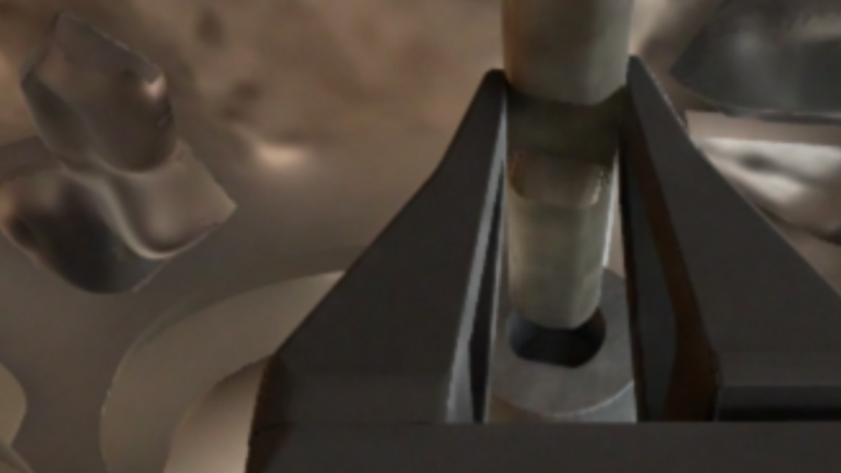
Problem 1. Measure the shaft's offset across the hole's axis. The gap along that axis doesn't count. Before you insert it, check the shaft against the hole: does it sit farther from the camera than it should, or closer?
Farther
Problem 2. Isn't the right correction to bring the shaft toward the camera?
Yes
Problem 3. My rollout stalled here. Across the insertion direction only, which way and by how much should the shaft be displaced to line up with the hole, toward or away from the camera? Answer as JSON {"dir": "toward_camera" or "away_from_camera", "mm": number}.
{"dir": "toward_camera", "mm": 1.8}
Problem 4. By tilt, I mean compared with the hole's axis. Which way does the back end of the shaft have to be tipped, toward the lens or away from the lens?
Away from the lens
